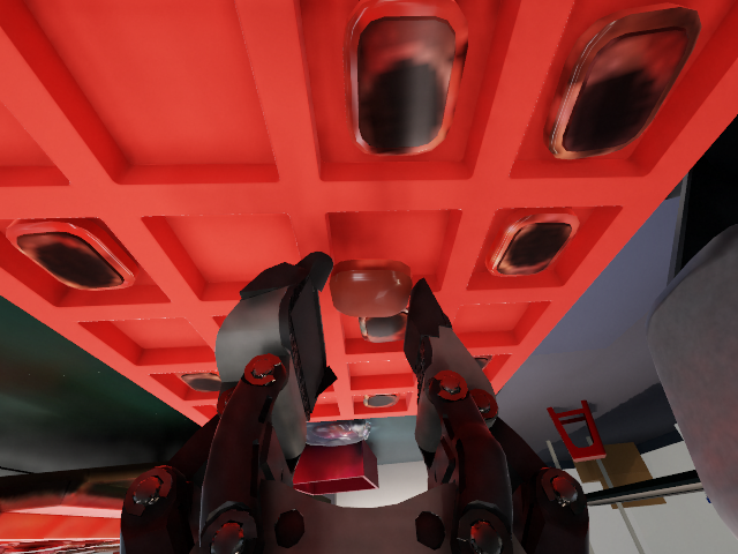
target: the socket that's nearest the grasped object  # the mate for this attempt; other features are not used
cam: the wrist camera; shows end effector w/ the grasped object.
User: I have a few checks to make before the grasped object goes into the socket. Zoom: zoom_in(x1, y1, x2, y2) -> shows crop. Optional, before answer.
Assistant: zoom_in(200, 110, 520, 430)
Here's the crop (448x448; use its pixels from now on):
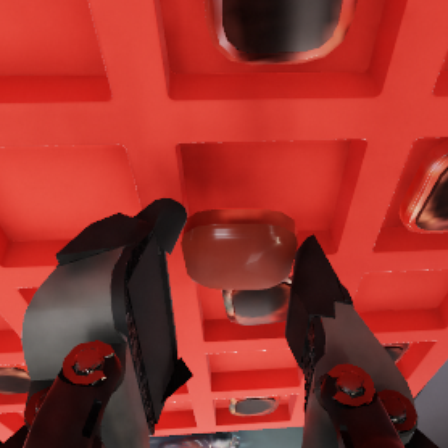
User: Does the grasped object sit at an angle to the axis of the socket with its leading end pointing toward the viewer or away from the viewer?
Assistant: Toward
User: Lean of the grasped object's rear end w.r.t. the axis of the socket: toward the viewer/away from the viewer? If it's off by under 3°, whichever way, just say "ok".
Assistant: Away
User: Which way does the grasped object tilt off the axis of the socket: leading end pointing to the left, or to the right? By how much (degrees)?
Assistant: 5° right
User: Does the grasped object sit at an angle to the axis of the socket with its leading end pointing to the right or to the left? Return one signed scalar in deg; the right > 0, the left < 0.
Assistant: 5
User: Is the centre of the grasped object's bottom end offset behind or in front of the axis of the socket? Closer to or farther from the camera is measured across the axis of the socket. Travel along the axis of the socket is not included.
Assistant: Behind
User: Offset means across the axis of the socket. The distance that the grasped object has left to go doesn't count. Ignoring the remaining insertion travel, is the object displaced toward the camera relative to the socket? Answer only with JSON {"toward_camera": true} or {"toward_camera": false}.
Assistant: {"toward_camera": false}
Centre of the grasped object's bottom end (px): (238, 239)
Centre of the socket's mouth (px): (268, 208)
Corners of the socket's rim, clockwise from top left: (174, 144), (372, 135), (336, 254), (190, 263)
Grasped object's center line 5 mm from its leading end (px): (239, 253)
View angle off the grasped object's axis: 60°
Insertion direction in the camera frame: [-0.07, -0.77, 0.63]
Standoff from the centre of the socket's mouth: 7.6 mm
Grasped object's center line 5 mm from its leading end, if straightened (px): (240, 252)
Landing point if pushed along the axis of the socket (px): (237, 220)
